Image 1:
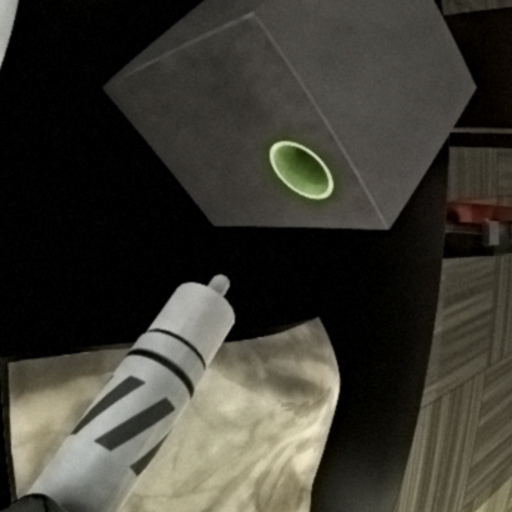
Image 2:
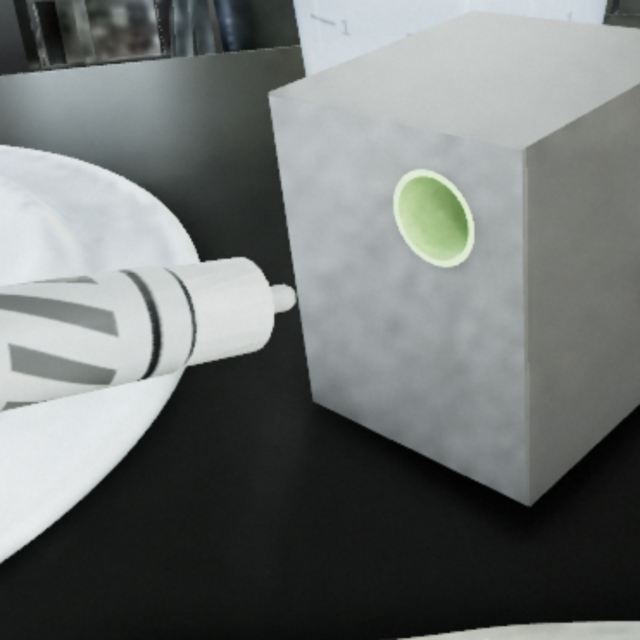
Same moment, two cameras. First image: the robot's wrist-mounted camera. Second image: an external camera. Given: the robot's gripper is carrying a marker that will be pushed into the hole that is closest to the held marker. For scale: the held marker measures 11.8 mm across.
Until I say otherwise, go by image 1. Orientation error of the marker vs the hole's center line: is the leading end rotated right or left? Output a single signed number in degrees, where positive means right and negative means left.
-5
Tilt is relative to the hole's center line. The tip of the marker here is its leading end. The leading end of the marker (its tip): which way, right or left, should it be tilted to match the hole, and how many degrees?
Right, 5°
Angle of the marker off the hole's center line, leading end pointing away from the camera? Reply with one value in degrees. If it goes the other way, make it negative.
16
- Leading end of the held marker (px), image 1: (224, 277)
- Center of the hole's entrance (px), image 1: (300, 170)
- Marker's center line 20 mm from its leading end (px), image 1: (167, 364)
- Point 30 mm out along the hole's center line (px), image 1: (208, 282)
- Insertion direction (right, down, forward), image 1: [0.64, -0.74, 0.20]
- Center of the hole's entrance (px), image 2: (432, 219)
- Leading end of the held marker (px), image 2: (292, 296)
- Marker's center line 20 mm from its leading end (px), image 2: (149, 322)
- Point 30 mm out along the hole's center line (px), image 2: (274, 311)
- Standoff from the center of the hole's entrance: 28 mm
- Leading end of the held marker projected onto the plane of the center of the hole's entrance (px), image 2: (438, 212)
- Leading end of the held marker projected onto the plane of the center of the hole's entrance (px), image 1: (308, 174)
